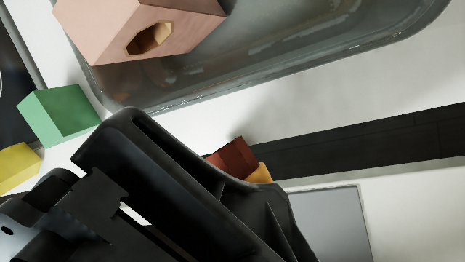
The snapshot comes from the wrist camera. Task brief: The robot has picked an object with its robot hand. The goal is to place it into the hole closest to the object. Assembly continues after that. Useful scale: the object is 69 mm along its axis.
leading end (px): (220, 147)
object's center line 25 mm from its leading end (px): (241, 179)
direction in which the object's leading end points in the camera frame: [-0.56, -0.83, 0.02]
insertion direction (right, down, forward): [-0.56, -0.82, -0.11]
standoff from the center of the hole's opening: 81.5 mm
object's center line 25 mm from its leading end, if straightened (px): (241, 177)
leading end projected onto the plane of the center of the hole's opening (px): (147, 41)
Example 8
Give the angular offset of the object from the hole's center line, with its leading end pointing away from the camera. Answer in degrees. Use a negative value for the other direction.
7
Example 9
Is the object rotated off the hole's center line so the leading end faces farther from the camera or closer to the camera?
farther
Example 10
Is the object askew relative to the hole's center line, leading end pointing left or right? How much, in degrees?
right, 1 degree
